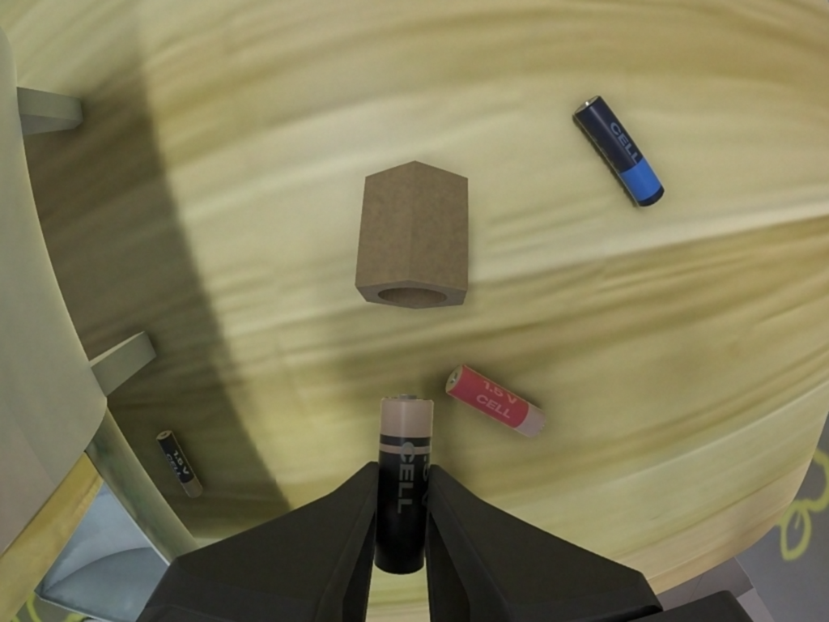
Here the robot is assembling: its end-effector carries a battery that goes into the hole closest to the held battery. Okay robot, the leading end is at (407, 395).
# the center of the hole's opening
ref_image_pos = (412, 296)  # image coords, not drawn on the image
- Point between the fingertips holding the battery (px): (402, 480)
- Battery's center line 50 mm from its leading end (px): (398, 563)
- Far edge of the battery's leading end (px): (407, 394)
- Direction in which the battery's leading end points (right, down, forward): [0.05, -0.98, 0.20]
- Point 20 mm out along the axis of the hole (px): (409, 367)
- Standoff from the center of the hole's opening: 28 mm
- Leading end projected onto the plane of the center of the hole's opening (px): (412, 296)
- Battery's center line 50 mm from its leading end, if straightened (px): (400, 564)
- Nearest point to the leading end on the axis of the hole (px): (407, 395)

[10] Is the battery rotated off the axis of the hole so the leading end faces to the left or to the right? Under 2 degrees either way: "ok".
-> ok

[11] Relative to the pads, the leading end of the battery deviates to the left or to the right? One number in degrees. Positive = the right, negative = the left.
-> 0

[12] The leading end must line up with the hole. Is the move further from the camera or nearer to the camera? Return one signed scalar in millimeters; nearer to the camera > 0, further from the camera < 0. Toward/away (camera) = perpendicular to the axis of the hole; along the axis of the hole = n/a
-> 0
